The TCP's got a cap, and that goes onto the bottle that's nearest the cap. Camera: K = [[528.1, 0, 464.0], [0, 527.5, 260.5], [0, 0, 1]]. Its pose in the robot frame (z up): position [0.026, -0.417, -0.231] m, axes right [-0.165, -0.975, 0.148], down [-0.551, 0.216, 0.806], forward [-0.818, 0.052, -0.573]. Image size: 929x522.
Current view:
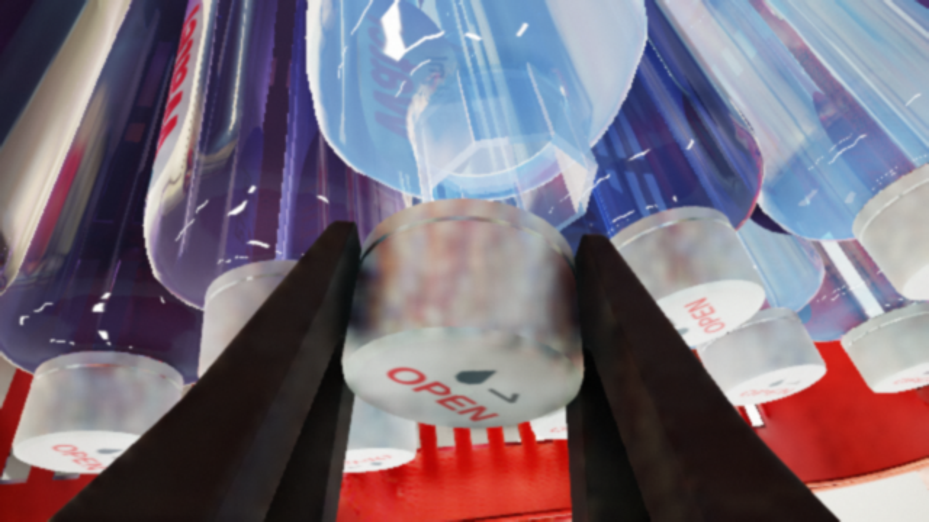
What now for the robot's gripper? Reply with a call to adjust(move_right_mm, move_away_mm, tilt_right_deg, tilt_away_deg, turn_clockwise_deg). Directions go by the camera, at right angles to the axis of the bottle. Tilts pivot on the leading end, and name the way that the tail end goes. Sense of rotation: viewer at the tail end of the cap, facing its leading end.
adjust(8.3, -6.8, 10, 4, 0)
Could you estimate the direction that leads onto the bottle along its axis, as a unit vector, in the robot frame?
[0.00, 0.00, -1.00]
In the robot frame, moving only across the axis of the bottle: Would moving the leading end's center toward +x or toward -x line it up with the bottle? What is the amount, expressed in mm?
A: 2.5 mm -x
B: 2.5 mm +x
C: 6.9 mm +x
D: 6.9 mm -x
C
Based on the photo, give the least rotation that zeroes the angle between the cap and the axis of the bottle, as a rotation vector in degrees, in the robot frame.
[10, -4, 0]
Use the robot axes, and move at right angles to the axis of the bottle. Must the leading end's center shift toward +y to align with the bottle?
No
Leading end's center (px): [467, 269]
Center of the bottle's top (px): [509, 201]
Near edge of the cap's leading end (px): [447, 196]
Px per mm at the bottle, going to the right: 6.8
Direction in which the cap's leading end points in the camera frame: [0.04, -0.80, 0.60]
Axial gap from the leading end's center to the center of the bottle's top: 5.5 mm
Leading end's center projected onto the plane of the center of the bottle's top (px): [461, 241]
